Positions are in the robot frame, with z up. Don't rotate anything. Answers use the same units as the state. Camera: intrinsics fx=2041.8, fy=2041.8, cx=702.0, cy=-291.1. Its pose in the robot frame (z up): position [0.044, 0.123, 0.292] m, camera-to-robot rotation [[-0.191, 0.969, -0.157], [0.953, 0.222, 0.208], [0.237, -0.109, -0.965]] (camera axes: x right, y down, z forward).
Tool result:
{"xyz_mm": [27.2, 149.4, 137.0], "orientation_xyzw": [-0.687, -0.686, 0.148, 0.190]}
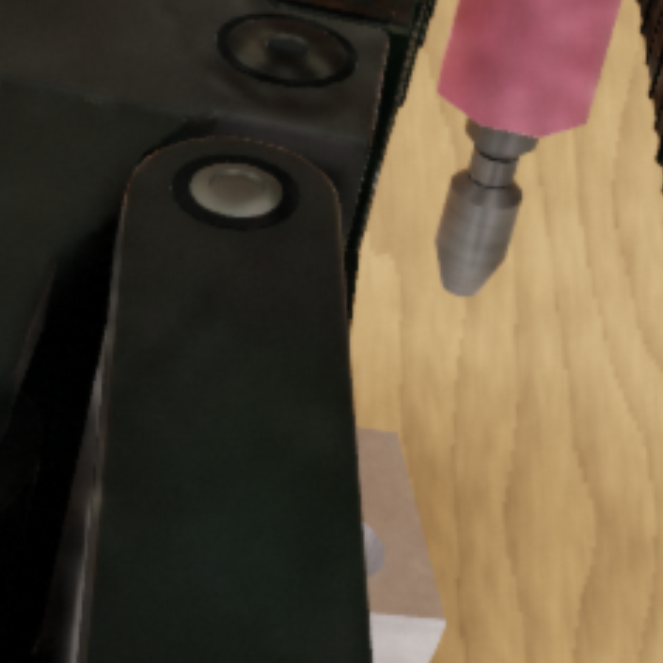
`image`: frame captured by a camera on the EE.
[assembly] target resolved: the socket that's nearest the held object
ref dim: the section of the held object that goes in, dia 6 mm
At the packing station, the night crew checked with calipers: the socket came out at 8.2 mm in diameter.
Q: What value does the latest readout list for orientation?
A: [-0.687, -0.686, 0.148, 0.190]

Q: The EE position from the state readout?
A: [27.2, 149.4, 137.0]

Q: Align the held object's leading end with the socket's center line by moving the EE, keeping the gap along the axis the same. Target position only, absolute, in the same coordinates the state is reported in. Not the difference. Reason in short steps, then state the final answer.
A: Now at [27.2, 149.4, 137.0]
Move by [-1.0, -0.1, -2.1]
x: 27.2 - 1.0 = 26.2
y: 149.4 - 0.1 = 149.3
z: 137.0 - 2.1 = 134.9
So: [26.2, 149.3, 134.9]
